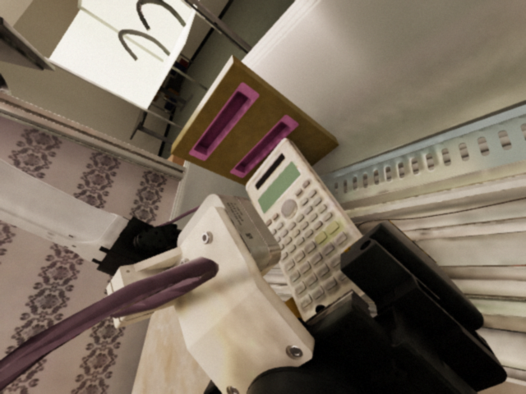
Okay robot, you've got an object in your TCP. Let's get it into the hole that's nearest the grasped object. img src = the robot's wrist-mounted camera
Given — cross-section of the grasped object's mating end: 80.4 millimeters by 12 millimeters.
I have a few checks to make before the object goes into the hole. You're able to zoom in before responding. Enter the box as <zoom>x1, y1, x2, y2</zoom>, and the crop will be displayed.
<zoom>150, 60, 470, 380</zoom>
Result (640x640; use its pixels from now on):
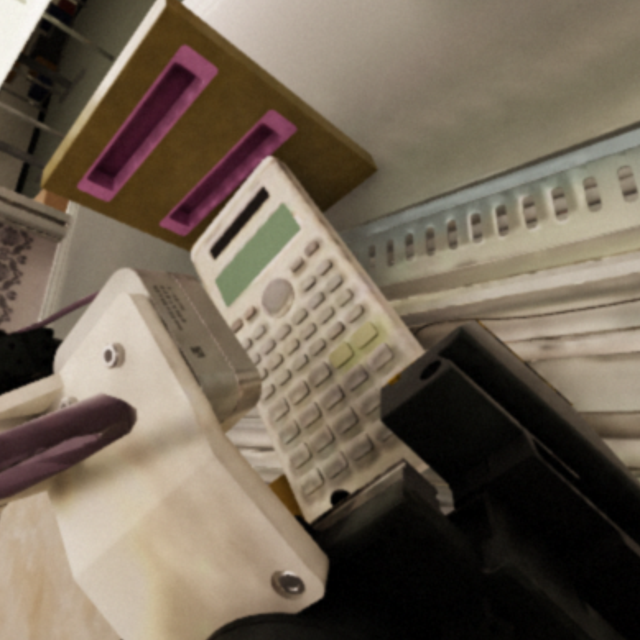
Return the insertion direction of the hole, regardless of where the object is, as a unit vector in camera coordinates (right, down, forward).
[-0.12, -0.79, 0.60]
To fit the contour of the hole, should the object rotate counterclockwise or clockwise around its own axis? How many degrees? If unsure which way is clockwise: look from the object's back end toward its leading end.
0°
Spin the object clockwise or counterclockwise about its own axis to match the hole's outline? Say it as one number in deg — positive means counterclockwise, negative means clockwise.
0
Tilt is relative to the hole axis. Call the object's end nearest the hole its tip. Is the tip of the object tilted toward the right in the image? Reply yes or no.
no
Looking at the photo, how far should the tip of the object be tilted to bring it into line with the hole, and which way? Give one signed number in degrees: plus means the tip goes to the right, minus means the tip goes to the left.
13°
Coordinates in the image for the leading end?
[232, 207]
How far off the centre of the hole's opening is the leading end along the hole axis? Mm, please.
9.9 mm
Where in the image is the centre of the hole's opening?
[222, 180]
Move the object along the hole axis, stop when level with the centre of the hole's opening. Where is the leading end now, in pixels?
[230, 196]
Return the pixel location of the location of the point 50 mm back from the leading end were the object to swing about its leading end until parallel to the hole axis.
[245, 273]
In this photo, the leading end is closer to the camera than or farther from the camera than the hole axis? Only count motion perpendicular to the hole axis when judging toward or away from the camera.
Farther
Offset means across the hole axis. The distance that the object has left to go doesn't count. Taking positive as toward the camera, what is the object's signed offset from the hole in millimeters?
-13.9 mm
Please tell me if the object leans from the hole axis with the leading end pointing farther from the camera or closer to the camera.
Farther
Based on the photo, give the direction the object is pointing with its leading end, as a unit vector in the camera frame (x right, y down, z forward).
[-0.33, -0.68, 0.65]
